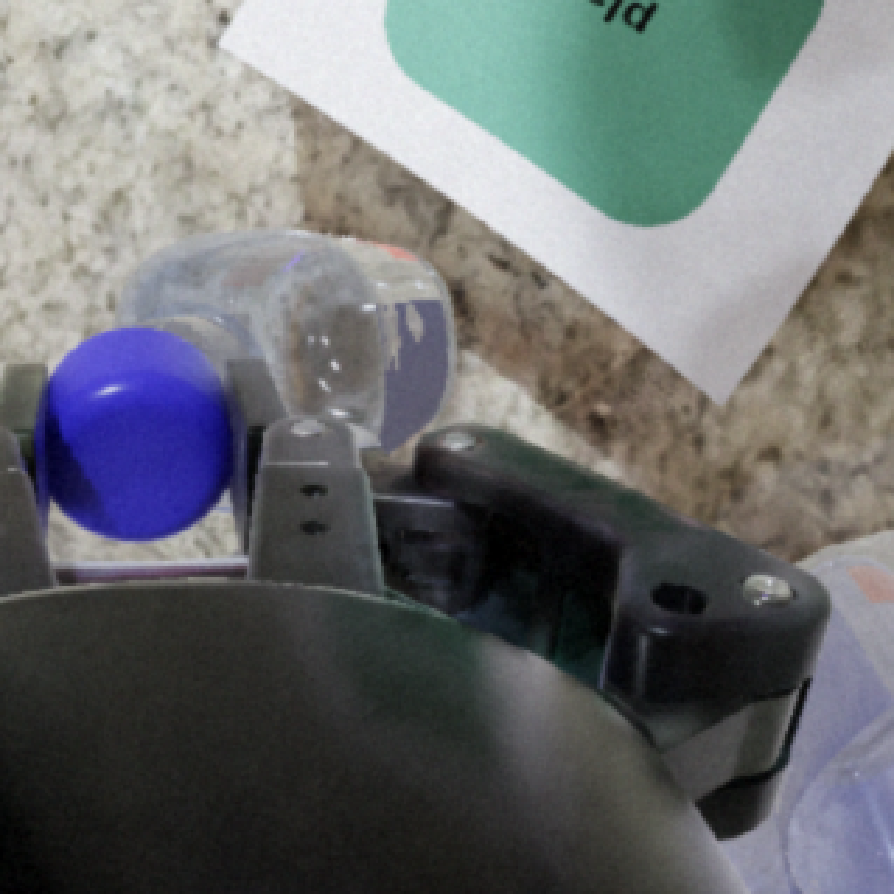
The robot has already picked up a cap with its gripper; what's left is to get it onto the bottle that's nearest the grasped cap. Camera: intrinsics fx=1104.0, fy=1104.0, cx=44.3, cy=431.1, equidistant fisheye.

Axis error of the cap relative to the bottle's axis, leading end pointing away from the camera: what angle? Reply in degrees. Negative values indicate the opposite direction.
+19
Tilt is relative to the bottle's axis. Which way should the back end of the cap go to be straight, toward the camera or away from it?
Away from the camera, by 19°.
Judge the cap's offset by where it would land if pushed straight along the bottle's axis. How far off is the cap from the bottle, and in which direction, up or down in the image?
2 mm down
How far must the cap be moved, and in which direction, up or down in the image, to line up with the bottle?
2 mm up
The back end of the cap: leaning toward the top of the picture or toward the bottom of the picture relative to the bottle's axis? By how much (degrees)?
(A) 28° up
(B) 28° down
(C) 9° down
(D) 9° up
B
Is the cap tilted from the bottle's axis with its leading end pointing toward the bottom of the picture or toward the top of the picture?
up
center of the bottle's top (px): x=160, y=390
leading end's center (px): x=134, y=410
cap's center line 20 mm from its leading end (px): x=138, y=472
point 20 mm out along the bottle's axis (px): x=111, y=402
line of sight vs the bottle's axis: 24°
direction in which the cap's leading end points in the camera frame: [0.05, -0.49, 0.87]
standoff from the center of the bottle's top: 11 mm
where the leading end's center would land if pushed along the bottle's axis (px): x=161, y=403
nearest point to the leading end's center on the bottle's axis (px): x=133, y=397
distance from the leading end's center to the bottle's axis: 2 mm
